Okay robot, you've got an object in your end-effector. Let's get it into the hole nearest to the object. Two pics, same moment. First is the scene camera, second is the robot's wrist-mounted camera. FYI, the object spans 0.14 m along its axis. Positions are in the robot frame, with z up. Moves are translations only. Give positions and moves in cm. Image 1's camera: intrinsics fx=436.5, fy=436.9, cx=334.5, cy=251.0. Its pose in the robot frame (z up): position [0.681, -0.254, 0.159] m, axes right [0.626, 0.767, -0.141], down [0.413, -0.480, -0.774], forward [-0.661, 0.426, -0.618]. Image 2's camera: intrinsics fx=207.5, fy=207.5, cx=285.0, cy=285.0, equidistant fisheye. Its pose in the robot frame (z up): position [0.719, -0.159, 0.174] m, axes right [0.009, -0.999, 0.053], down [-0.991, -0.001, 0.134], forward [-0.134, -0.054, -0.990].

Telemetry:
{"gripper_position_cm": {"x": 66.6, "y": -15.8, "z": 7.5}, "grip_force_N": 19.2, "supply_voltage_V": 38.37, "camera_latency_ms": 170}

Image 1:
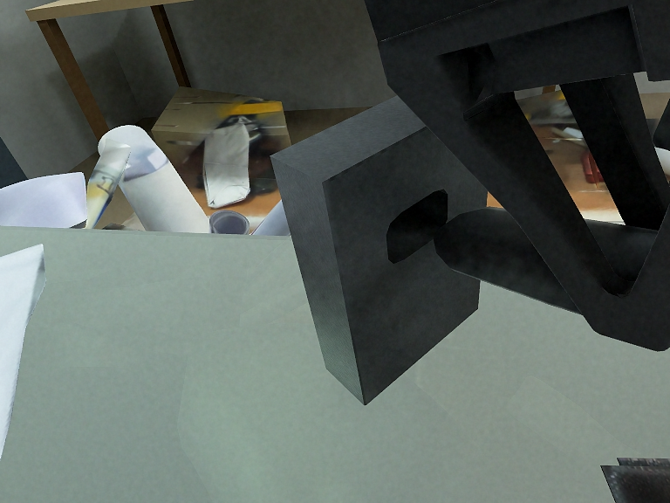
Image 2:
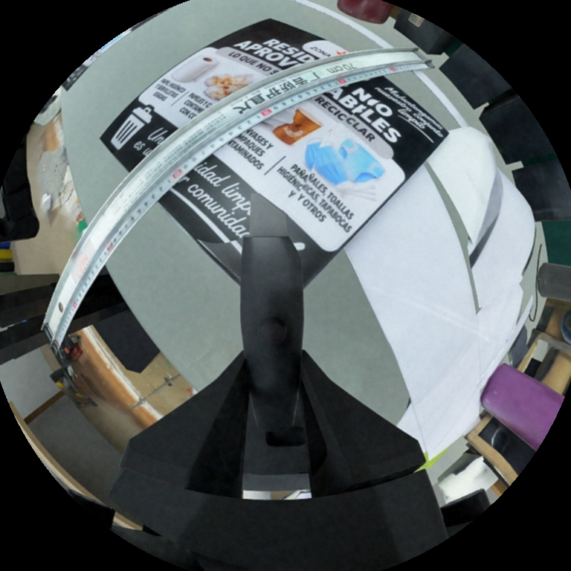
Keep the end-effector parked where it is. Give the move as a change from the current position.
{"x": 0.0, "y": 0.0, "z": 0.0}
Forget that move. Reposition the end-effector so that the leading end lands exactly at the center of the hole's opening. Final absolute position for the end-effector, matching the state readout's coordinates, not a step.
{"x": 65.8, "y": -16.5, "z": 7.9}
